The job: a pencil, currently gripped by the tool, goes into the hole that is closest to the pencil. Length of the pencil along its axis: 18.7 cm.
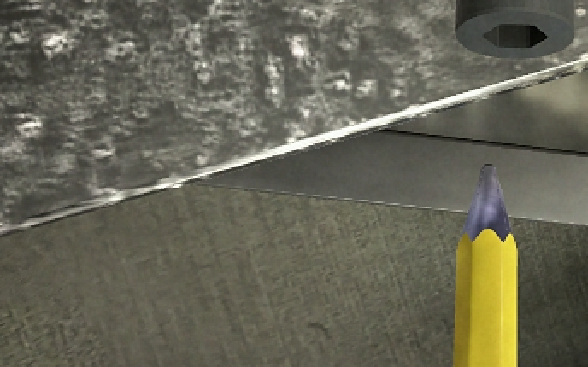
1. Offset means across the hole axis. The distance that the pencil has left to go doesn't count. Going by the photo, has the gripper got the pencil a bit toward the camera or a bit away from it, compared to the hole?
A bit away from the camera, 3.3 mm.
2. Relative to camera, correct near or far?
Near
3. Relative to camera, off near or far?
Far
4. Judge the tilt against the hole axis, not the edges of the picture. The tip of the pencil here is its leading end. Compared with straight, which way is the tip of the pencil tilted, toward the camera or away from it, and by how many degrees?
Away from the camera, 7°
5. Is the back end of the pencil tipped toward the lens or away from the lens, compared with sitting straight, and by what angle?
Toward the lens, 7°
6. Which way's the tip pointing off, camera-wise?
Away from the camera.
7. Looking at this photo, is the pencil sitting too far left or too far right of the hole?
It's sitting too far left.
